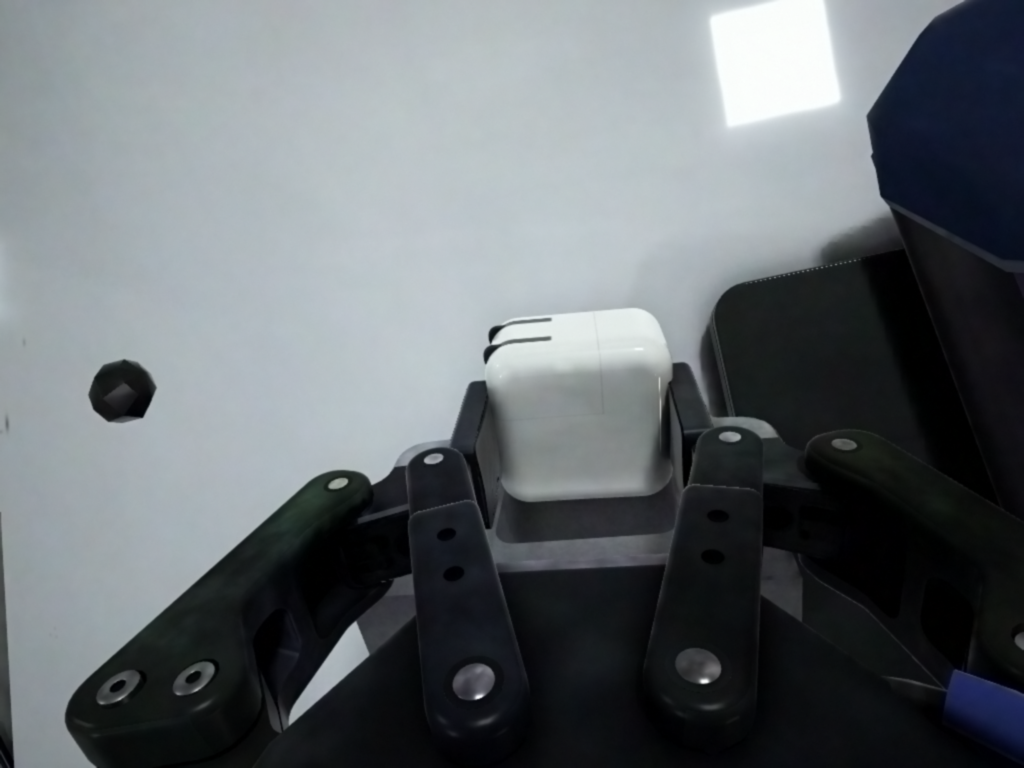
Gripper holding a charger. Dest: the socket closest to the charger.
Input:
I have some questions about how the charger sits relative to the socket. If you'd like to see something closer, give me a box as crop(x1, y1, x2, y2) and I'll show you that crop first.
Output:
crop(390, 300, 730, 640)
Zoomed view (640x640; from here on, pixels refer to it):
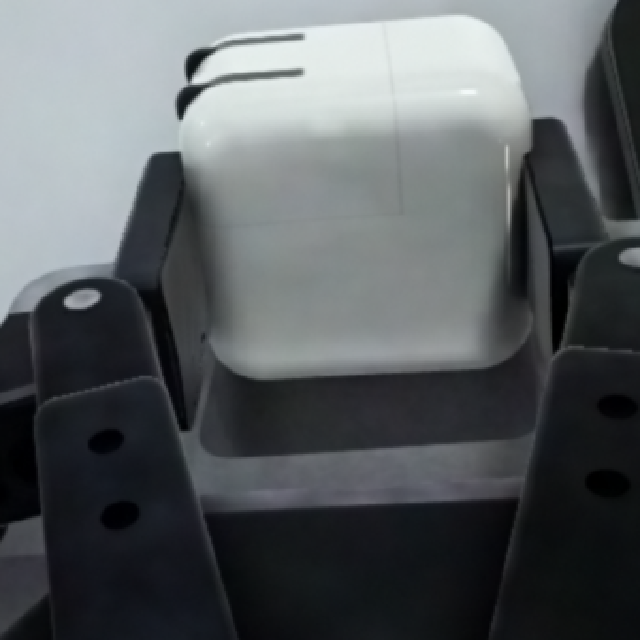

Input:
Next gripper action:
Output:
Tilt the charger's rear end 4° to the left, pivoting on its leading end. Twist it 3° clockwise, as seen from its rear end. Shift the charger 1 mm to the left and 9 mm nearer to the camera. Then guide it straight in.

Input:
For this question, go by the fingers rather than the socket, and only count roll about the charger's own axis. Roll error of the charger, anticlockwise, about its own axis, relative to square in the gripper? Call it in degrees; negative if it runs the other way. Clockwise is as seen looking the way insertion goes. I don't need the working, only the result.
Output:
+1

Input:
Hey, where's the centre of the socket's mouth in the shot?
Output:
(368, 377)

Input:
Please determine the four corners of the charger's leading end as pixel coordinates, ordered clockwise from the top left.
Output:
(243, 291), (488, 276), (512, 375), (234, 390)

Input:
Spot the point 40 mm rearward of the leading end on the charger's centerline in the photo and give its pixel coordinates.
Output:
(349, 86)

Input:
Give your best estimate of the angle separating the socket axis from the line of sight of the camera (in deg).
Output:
53°

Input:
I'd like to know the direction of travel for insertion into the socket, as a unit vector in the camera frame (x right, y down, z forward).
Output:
[0.19, 0.89, 0.42]

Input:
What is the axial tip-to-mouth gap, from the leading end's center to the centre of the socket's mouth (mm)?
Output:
2 mm

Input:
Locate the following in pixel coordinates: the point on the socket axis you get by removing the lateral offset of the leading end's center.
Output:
(366, 367)

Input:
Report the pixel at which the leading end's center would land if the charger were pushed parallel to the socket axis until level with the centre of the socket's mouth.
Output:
(369, 340)

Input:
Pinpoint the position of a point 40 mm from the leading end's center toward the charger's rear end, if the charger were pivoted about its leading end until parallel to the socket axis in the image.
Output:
(327, 86)

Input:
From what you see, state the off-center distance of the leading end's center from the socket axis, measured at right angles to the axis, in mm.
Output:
9 mm
